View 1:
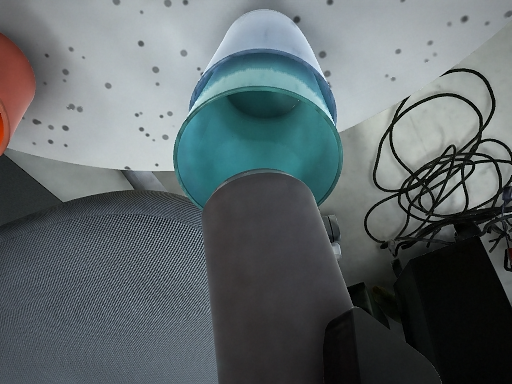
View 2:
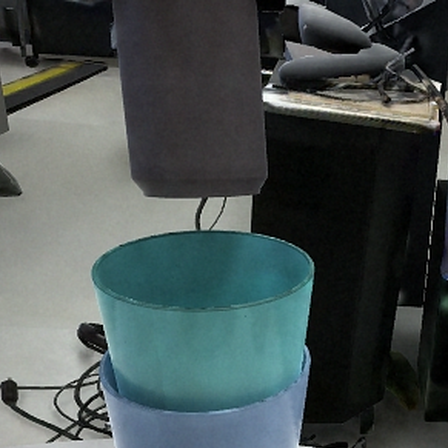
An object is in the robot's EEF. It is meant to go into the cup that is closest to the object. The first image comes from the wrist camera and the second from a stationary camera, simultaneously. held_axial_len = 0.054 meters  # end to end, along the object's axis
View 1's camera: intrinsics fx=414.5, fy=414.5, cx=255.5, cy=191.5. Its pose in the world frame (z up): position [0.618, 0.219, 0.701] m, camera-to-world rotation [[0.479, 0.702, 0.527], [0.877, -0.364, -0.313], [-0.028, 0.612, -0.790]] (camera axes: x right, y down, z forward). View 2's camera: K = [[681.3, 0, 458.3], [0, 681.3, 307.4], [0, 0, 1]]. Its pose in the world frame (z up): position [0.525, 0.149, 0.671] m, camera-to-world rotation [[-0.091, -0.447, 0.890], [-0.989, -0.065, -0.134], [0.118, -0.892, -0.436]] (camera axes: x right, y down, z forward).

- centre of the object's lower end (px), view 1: (256, 202)
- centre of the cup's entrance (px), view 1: (257, 165)
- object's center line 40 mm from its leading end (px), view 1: (293, 363)
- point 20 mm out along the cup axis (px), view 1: (255, 212)
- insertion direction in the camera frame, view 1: [0.03, -0.61, 0.79]
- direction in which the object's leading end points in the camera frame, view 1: [-0.17, -0.72, 0.67]
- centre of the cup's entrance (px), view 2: (208, 265)
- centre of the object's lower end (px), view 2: (203, 194)
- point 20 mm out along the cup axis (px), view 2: (204, 181)
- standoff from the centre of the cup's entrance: 17.2 mm
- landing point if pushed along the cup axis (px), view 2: (206, 266)
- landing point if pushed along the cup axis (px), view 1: (257, 164)
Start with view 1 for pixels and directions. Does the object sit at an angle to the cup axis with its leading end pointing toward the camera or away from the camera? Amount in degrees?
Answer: toward, 9°
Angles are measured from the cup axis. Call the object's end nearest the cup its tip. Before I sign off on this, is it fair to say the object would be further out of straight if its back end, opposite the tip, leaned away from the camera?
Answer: Yes
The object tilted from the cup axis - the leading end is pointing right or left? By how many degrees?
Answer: left, 12°
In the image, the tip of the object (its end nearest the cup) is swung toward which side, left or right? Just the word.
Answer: left
